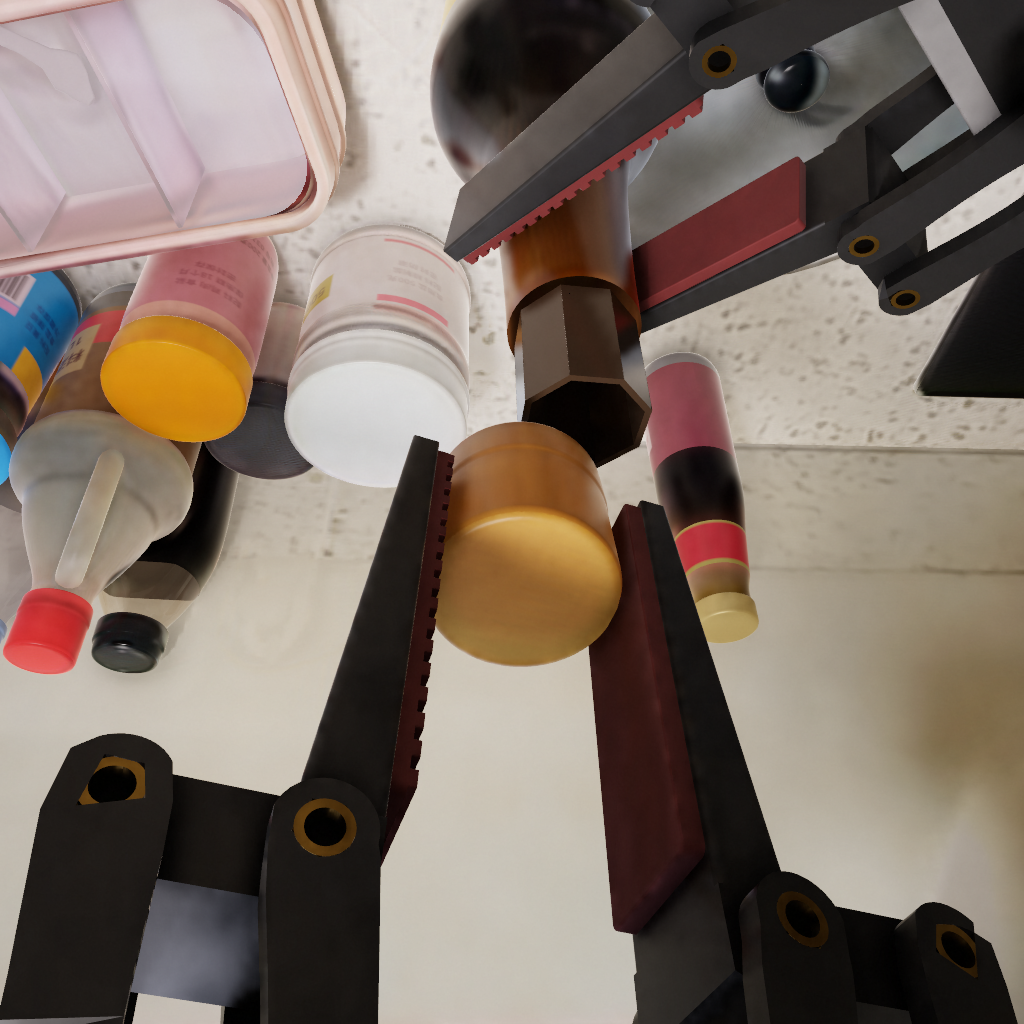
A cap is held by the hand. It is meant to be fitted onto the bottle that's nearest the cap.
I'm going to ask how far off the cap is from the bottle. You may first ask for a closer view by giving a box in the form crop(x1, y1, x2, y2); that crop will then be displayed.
crop(270, 280, 660, 670)
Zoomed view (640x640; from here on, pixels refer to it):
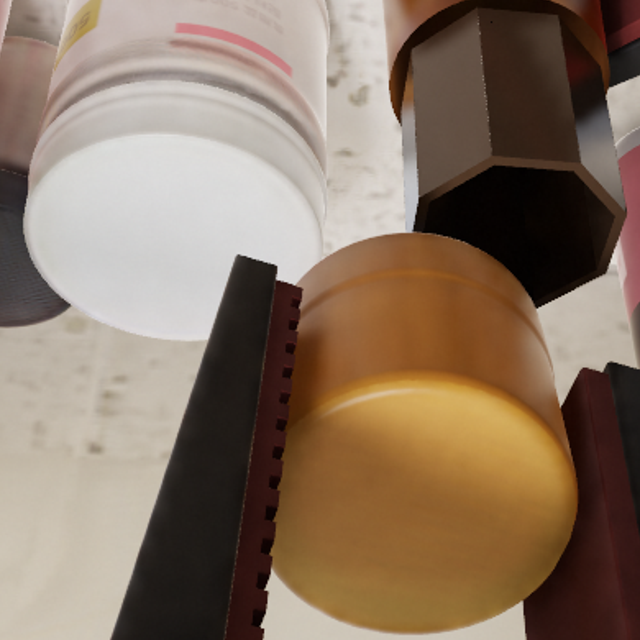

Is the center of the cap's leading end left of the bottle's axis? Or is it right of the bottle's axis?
left

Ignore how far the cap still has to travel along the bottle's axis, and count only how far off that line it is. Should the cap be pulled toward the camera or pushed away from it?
pulled

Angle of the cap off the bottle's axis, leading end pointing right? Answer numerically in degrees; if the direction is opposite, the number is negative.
-1

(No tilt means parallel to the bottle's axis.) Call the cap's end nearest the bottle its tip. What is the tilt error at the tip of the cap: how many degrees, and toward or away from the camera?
19° away from the camera
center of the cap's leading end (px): (407, 352)
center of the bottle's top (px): (514, 238)
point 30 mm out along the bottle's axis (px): (533, 428)
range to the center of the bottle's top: 17.8 cm
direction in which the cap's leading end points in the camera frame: [-0.02, -0.54, 0.84]
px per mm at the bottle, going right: 7.9
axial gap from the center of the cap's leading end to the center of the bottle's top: 16.2 mm
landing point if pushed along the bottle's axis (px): (404, 255)
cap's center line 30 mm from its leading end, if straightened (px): (414, 567)
